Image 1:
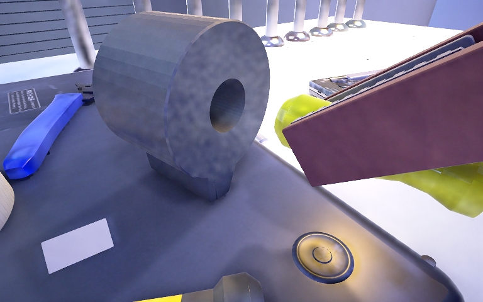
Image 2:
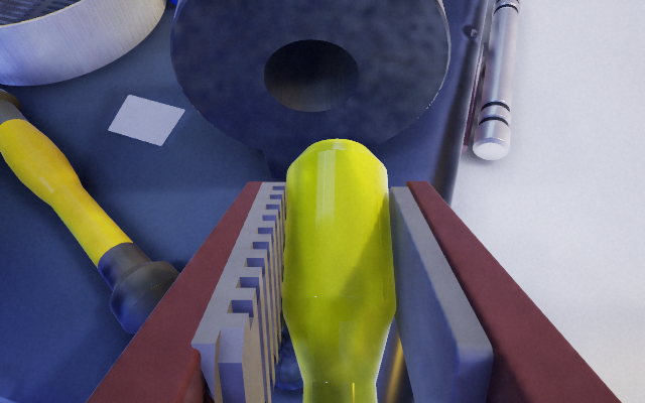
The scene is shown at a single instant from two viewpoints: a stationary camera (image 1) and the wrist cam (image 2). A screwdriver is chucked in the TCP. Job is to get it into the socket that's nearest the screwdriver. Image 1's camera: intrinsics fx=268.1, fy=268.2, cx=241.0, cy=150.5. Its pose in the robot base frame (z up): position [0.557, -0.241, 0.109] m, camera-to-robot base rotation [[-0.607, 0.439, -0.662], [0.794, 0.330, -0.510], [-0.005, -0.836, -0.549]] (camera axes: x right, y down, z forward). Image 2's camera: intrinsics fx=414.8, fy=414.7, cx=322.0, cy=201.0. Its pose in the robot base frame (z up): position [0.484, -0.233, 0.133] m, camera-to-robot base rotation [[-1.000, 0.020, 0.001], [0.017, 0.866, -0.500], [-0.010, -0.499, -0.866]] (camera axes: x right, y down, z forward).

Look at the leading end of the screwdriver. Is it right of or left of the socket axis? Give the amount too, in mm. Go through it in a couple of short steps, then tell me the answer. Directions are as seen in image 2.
Leading end at (336, 157), socket at (311, 79)
Gap along the axis ≈ 21.3 mm
Pushed straight in, it lands at (332, 78)
Its miss has a component of 21.1 px right
Scale that way ≈ 4.56 px/mm
Offset = 21.1 / 4.56 = 4.6 mm
Answer: Right, 4.6 mm
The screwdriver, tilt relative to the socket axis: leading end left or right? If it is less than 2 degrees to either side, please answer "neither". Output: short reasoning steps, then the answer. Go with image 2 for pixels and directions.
Leading end at (336, 157)
30 mm back along its center line: (339, 315)
If it were straight, that would be at (342, 312)
The difference has a component of 2.7 px left
At about 6.28 px/mm, that's 2.7 / 6.28 = 0.4 mm
Its tail end leans asin(0.4 / 30) = 1° that way, so its leading end points right
Answer: neither
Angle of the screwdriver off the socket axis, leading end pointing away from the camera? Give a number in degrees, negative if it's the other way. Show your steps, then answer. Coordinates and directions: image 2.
If it were straight, the screwdriver would be seen about 54° from end-on
It's seen about 58° from end-on
Its tail end leans 58 - 54 = 4° away from the camera, so its leading end points toward the camera
Answer: -4
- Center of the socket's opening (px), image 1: (228, 106)
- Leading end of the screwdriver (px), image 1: (284, 116)
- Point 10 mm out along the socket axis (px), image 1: (250, 113)
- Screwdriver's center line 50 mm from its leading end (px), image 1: (450, 179)
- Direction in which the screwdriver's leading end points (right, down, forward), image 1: [-0.78, -0.39, 0.48]
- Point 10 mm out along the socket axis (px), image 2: (311, 114)
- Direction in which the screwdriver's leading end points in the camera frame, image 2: [0.00, -0.90, 0.44]
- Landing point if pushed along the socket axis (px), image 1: (236, 102)
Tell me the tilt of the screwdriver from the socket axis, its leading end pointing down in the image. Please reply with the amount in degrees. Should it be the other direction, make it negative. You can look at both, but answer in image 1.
-3
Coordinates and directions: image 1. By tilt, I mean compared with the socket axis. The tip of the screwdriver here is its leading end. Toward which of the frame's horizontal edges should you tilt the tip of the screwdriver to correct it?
Toward the bottom edge
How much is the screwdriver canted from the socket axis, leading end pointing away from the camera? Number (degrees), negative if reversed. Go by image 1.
-1
